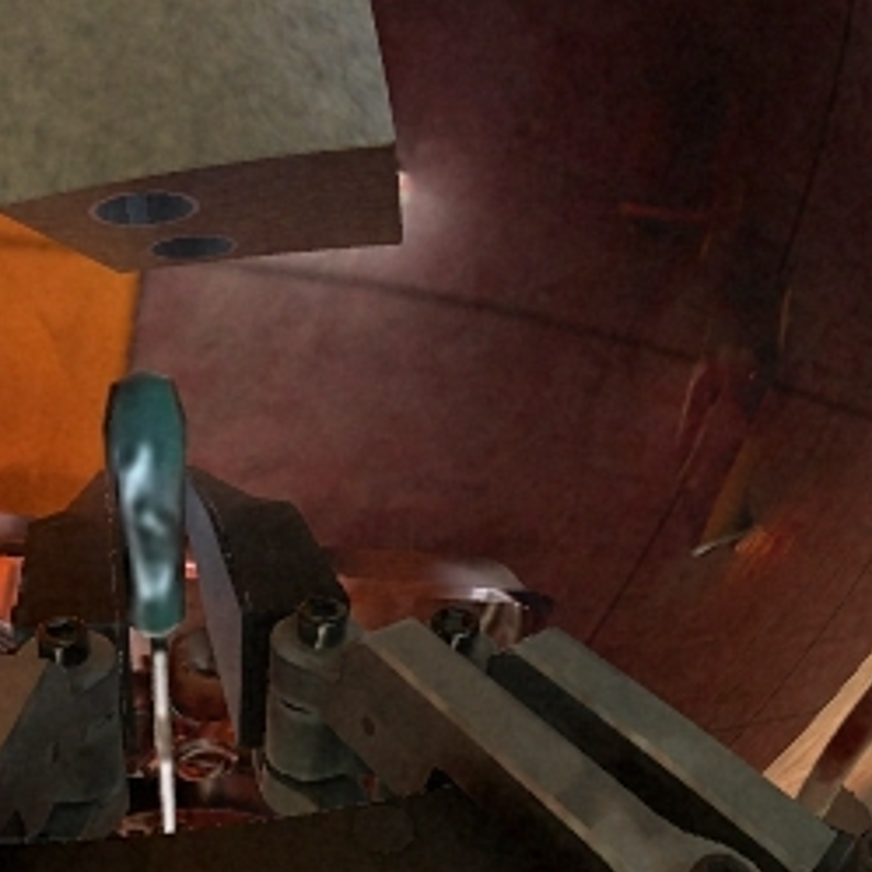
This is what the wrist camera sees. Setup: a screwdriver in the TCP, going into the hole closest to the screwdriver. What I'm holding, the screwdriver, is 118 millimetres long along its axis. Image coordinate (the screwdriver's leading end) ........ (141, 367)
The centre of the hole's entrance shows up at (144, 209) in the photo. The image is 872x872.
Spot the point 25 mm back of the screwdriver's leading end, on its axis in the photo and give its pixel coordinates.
(150, 508)
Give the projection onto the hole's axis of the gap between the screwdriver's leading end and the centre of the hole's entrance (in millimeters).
27.5
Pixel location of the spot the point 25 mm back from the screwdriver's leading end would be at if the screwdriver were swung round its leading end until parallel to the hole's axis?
(148, 509)
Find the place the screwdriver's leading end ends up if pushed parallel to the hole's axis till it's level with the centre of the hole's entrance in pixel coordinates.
(132, 216)
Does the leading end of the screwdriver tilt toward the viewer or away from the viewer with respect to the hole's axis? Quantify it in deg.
5° toward
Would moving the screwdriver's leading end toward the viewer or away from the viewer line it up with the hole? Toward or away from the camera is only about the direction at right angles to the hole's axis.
toward
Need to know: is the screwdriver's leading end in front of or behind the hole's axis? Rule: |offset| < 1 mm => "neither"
behind
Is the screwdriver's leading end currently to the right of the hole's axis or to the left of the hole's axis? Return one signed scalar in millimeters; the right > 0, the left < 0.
-2.1
